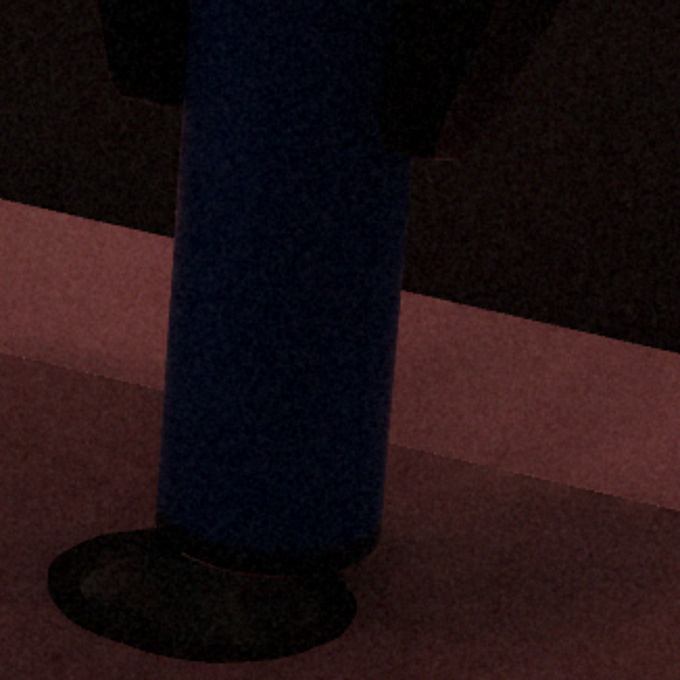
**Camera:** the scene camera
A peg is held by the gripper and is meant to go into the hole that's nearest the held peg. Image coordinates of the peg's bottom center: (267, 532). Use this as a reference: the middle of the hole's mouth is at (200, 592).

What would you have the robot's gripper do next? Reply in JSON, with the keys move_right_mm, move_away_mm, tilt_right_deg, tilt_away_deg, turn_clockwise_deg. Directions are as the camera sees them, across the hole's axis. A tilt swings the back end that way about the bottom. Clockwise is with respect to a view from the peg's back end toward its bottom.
{"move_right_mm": -4.3, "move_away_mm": -5.7, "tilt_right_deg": 1, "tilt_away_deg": 1, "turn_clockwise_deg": 0}
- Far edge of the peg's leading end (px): (271, 485)
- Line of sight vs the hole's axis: 65 deg
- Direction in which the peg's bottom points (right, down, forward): [-0.08, 0.87, 0.49]
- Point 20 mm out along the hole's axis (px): (226, 329)
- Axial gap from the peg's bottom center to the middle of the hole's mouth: 2.5 mm
